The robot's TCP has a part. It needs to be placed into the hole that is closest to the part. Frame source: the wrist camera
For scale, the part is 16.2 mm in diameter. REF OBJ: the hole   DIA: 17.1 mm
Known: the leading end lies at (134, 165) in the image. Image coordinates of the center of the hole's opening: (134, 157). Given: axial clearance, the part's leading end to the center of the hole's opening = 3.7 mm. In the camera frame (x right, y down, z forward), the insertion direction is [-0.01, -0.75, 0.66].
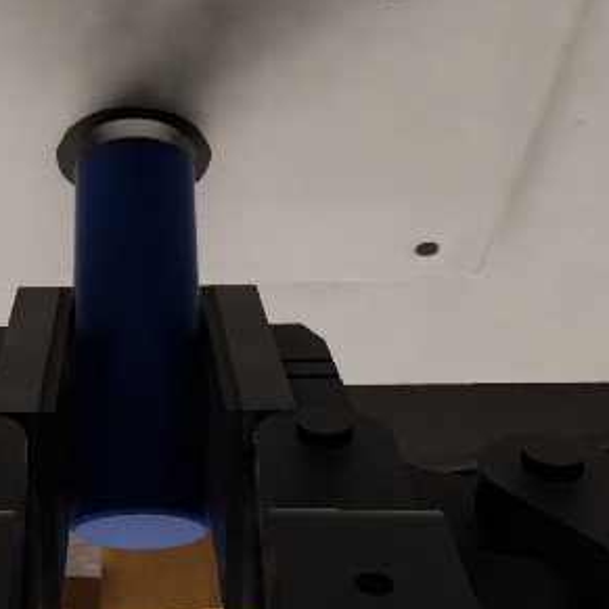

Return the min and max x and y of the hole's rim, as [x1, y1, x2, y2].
[72, 118, 195, 194]

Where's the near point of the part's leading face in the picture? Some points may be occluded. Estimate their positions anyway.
(133, 134)

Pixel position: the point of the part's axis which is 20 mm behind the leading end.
(136, 300)

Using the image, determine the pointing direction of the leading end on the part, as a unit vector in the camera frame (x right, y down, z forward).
[-0.01, -0.83, 0.55]

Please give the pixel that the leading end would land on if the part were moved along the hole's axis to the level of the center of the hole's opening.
(133, 144)

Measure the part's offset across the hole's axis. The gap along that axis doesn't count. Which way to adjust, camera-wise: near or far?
Far.

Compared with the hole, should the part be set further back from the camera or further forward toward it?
Further back

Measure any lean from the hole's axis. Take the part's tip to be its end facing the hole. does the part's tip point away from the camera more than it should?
no

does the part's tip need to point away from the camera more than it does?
yes
